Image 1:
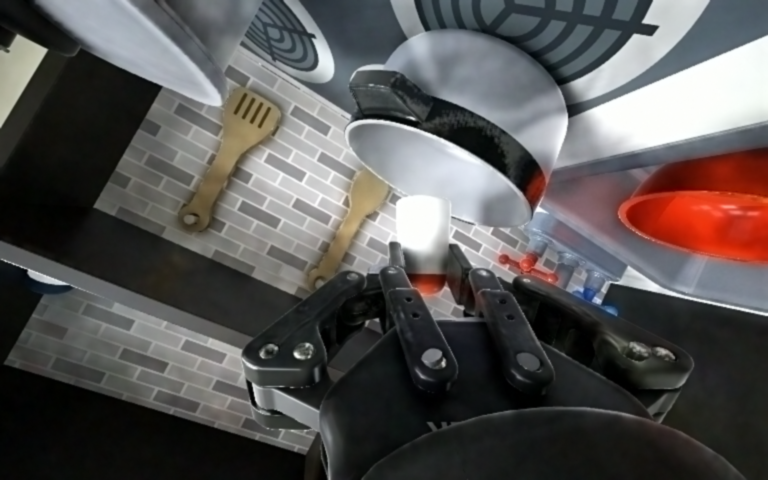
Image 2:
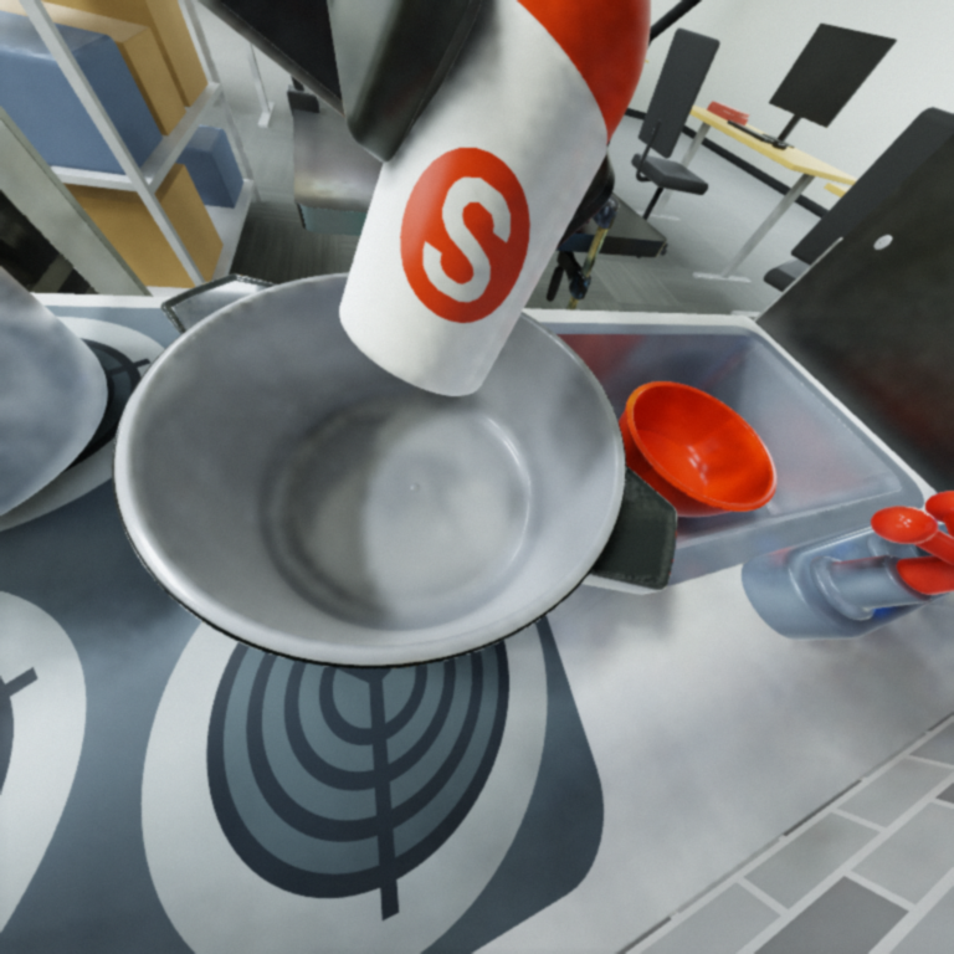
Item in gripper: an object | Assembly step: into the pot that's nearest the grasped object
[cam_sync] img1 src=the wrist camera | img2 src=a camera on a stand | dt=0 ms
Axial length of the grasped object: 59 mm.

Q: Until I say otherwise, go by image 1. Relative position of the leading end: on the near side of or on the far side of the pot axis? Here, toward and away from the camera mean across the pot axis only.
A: Near side

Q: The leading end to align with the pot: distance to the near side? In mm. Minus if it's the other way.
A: -1.3
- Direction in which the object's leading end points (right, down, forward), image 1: [0.03, -0.99, 0.11]
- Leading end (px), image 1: [423, 201]
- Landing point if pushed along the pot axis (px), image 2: [415, 391]
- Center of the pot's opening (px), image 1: [430, 184]
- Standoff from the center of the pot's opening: 12.6 mm
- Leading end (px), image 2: [415, 353]
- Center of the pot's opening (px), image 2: [414, 396]
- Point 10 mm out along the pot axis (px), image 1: [423, 197]
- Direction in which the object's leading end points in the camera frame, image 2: [-0.51, 0.64, 0.58]

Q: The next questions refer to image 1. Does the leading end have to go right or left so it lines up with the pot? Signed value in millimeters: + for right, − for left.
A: -1.0
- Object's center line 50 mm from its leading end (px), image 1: [422, 281]

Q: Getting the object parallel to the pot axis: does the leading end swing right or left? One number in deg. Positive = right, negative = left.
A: +26

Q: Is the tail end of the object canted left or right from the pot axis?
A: Right
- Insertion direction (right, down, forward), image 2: [-0.18, 0.49, 0.85]

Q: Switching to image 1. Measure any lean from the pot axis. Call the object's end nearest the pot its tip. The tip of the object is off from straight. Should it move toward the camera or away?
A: toward

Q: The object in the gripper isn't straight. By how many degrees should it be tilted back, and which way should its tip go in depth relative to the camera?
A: 3°, tip toward the camera
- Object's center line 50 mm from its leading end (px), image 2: [553, 31]
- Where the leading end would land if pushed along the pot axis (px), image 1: [432, 184]
